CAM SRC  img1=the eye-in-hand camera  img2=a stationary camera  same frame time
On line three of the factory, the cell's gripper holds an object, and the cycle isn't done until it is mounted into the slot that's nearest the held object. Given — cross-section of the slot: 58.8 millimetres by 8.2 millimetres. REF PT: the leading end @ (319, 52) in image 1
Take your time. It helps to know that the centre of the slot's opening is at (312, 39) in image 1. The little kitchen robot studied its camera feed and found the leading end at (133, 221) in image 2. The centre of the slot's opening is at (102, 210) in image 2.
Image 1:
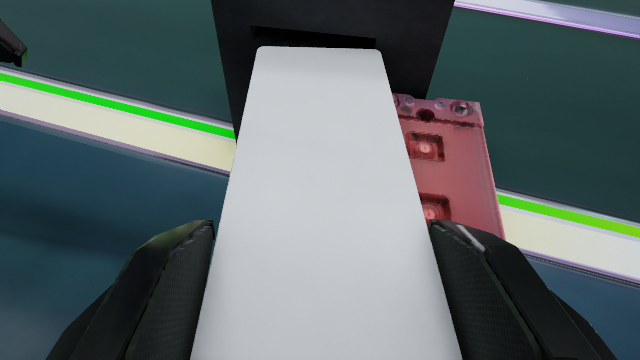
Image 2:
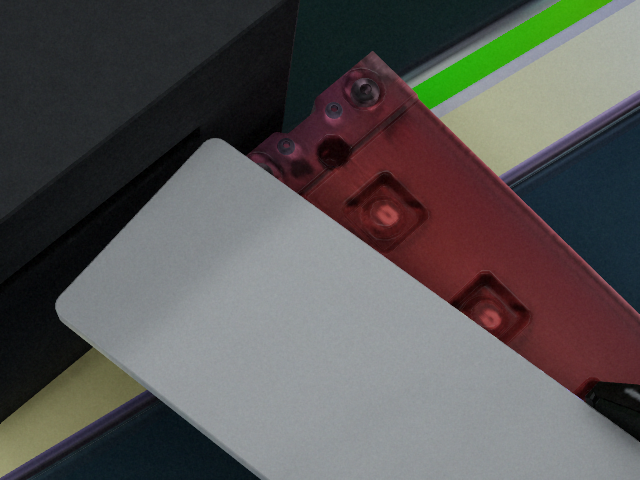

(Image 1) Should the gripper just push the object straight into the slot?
No. Tilt the object's rear end 7° left and 8° farther from the camera, pivoting on its leading end. Shift the object 4 mm left and 2 mm closer to the camera. Then slide it straight in.

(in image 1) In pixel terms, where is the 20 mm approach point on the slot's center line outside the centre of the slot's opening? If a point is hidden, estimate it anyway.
(305, 64)

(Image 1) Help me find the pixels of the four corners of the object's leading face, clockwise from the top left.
(259, 45), (378, 48), (376, 59), (260, 55)

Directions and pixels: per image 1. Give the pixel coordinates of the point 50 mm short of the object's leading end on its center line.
(320, 114)

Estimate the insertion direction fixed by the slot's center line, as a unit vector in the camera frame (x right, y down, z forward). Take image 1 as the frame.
[0.13, -0.76, 0.63]

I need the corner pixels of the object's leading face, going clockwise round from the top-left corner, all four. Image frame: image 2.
(210, 134), (211, 144), (54, 312), (50, 303)

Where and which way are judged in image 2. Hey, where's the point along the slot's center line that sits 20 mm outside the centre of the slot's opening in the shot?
(160, 273)

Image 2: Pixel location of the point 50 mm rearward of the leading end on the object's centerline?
(304, 350)

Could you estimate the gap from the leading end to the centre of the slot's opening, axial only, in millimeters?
6 mm

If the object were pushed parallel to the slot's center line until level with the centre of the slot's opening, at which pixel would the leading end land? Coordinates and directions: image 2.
(116, 203)

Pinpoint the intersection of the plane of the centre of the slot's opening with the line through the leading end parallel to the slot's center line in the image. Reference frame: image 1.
(320, 45)
